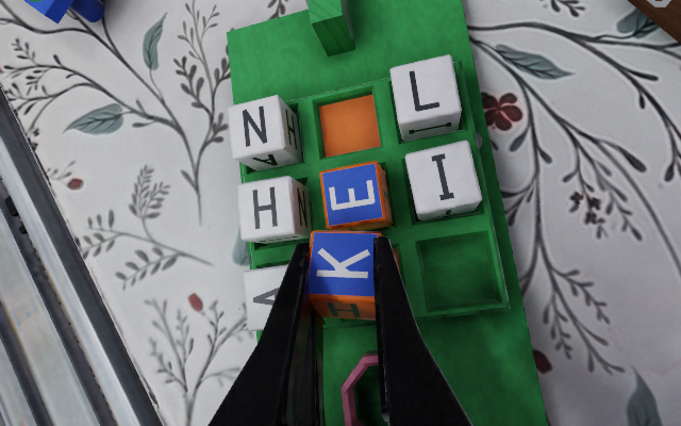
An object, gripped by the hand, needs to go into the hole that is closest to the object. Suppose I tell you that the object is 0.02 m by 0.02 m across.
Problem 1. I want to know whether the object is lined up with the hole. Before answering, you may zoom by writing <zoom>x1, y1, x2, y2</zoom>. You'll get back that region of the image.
<zoom>290, 160, 480, 350</zoom>
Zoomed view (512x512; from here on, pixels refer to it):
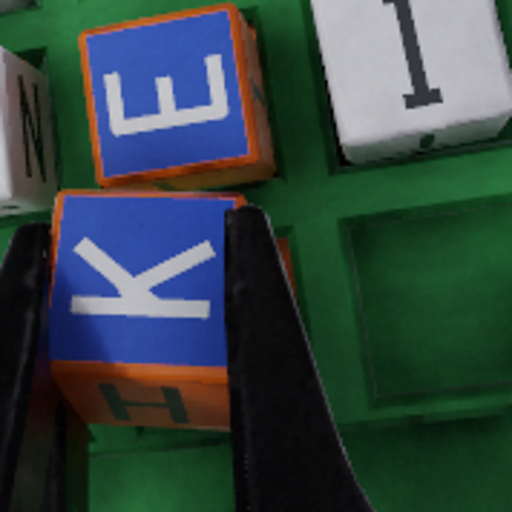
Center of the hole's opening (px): (215, 331)
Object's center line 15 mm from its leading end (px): (147, 295)
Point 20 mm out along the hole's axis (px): (188, 339)
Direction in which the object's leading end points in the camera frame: [0.12, 0.48, 0.87]
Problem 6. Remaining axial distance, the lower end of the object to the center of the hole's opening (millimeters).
Can't tell exactly from nearly end-on: probably 5 to 20 mm. A look from the side would settle it.
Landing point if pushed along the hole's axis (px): (187, 335)
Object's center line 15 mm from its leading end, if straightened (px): (132, 350)
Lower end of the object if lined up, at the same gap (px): (193, 337)
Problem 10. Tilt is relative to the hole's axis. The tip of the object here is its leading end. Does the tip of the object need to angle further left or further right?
Further right
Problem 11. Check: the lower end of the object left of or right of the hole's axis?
Left
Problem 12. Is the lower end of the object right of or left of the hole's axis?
Left
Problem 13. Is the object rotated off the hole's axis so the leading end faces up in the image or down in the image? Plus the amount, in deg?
Down, 22°
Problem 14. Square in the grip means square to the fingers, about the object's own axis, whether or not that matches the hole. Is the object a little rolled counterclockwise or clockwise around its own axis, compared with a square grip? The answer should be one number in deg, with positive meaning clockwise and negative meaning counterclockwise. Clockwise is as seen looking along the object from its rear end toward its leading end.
+6
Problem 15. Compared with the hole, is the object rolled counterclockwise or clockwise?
Clockwise
